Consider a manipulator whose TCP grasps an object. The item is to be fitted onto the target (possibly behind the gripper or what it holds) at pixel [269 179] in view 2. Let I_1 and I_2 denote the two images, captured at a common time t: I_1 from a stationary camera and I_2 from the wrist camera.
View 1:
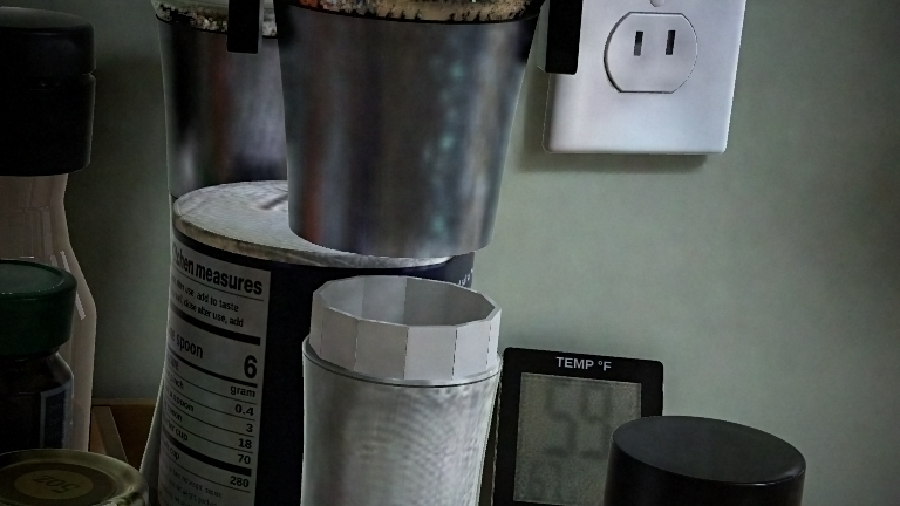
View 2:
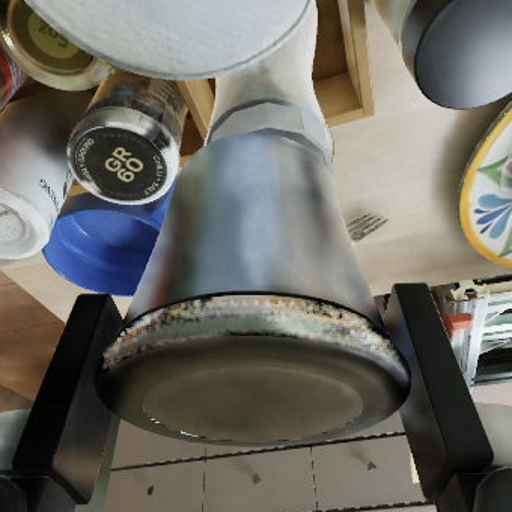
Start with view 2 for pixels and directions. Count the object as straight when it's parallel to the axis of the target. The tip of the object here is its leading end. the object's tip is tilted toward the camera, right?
yes
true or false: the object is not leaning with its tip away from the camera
true
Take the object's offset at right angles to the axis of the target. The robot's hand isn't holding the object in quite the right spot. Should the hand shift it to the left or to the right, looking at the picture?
It should shift it to the right.
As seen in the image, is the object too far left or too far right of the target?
Too far left
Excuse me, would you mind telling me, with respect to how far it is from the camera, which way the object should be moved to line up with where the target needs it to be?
Farther from the camera
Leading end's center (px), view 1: (391, 230)
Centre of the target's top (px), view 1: (407, 300)
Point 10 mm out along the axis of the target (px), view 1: (410, 258)
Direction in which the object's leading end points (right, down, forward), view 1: [-0.07, 0.96, 0.27]
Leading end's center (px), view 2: (254, 197)
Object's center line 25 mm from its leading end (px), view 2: (254, 262)
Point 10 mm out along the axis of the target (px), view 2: (270, 198)
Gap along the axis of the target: 15.1 mm
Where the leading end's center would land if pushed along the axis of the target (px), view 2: (254, 166)
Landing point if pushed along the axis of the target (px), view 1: (385, 292)
